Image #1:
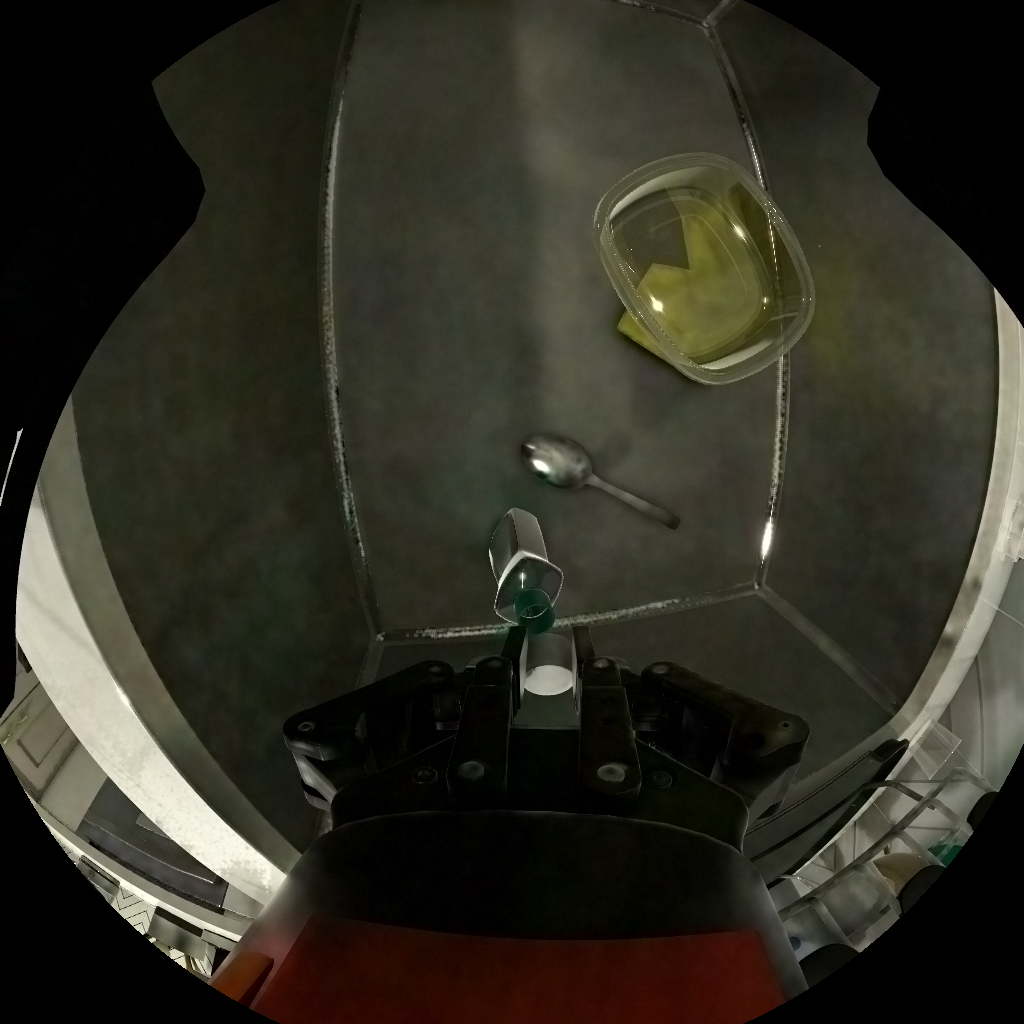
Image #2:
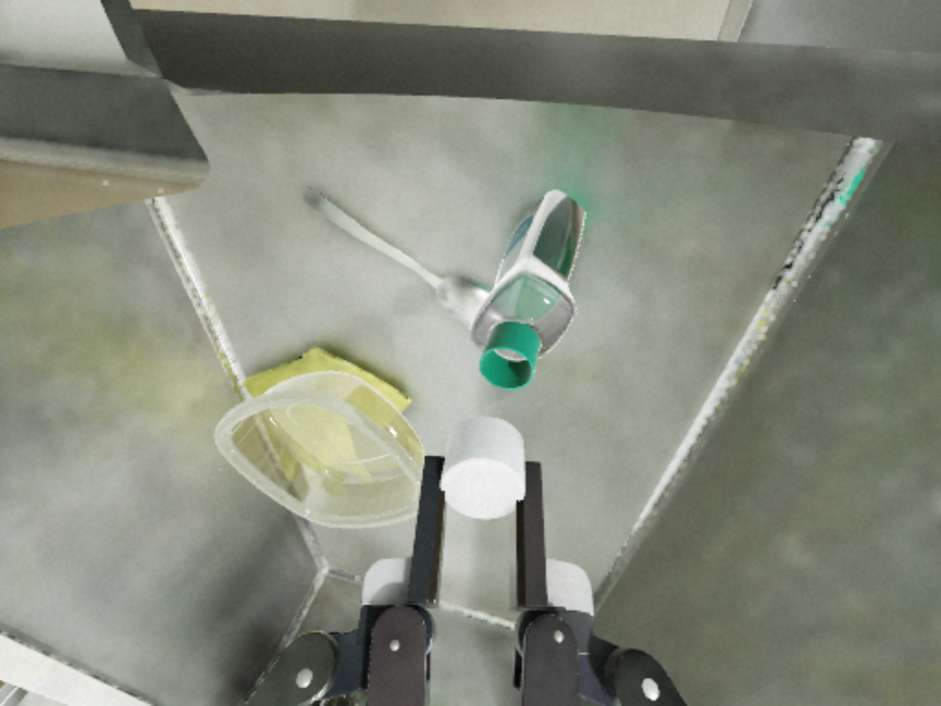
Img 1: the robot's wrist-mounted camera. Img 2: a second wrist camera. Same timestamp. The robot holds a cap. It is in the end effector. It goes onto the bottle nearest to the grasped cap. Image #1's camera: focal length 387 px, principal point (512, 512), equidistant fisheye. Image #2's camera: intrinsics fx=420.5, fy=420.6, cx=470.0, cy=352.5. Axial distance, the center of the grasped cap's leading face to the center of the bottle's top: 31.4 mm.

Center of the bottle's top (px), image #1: (536, 620)
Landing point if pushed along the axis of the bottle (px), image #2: (504, 378)

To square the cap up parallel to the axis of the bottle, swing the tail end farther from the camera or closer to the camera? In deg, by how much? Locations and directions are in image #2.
Farther, 12 degrees

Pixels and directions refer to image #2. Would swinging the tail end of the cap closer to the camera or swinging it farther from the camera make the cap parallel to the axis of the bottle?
Farther

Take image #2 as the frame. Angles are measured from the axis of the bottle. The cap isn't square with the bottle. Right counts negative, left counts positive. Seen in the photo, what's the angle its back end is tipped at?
-7°

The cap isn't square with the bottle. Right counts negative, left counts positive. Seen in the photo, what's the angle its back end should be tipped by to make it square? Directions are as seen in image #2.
7°
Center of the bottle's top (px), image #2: (506, 369)
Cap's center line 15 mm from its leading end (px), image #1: (548, 675)
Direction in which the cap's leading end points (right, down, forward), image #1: [0.04, -0.49, 0.87]

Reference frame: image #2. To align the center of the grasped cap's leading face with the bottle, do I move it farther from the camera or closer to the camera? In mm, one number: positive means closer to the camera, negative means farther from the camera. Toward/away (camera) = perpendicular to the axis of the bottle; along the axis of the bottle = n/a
4.4
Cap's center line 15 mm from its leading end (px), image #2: (482, 482)
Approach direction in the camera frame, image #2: [0.25, -0.62, 0.74]
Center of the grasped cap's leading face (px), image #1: (547, 650)
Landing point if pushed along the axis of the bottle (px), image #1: (536, 613)
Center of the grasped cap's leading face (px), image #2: (485, 445)
